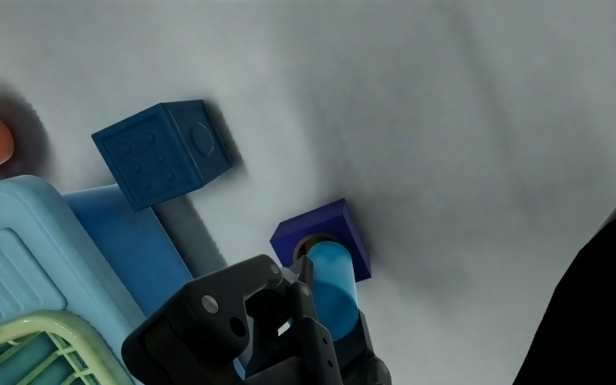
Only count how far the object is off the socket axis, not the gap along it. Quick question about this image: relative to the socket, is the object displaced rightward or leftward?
It's displaced rightward.

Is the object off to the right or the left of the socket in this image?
The right

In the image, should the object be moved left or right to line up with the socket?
Left

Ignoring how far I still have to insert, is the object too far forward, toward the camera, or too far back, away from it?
It's too far forward.

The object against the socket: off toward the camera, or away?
toward the camera

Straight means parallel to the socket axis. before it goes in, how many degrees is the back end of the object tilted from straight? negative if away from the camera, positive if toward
-2°

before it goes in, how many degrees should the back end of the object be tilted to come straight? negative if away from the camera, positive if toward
+2°
